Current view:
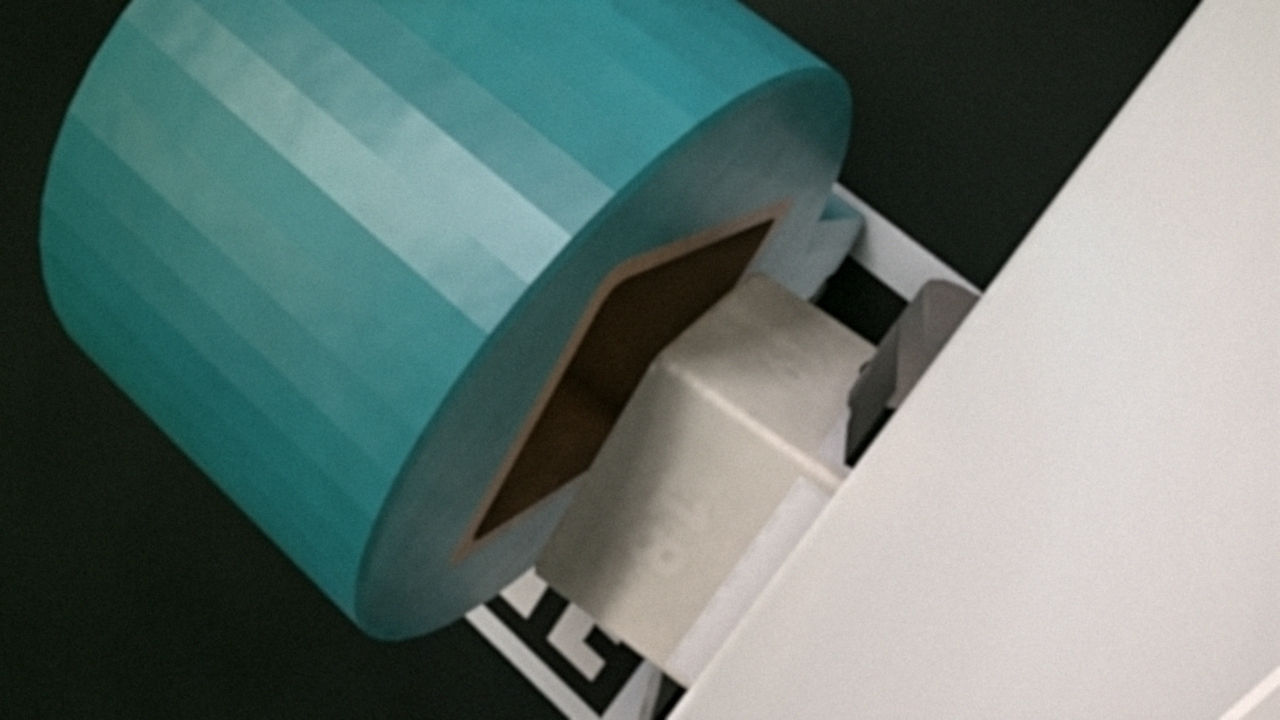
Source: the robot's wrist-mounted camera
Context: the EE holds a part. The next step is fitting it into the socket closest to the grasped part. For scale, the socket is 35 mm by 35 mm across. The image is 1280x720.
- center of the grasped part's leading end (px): [647, 412]
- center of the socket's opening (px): [629, 374]
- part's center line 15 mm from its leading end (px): [762, 494]
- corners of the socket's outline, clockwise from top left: [612, 283], [780, 214], [641, 436], [466, 548]
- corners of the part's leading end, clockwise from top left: [656, 354], [758, 265], [641, 455], [526, 573]
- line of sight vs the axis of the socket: 75°
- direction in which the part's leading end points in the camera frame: [-0.81, -0.57, 0.15]
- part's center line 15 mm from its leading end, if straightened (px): [753, 503]
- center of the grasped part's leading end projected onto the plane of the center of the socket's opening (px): [623, 392]
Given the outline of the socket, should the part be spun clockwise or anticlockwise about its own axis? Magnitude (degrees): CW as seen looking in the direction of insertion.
anticlockwise, 1°
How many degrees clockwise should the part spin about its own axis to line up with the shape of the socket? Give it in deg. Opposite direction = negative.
-1
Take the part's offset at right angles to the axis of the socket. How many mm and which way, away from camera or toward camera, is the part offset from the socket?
2.8 mm away from the camera.
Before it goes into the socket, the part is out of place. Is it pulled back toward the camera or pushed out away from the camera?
Pushed out
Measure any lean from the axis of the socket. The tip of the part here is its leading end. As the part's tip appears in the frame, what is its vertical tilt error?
Tip tilted down
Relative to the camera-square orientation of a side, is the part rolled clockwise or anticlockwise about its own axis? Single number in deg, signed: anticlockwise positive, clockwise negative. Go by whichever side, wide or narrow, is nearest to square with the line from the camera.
32
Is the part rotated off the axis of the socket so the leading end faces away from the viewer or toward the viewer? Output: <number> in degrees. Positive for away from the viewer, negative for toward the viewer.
-6
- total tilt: 8°
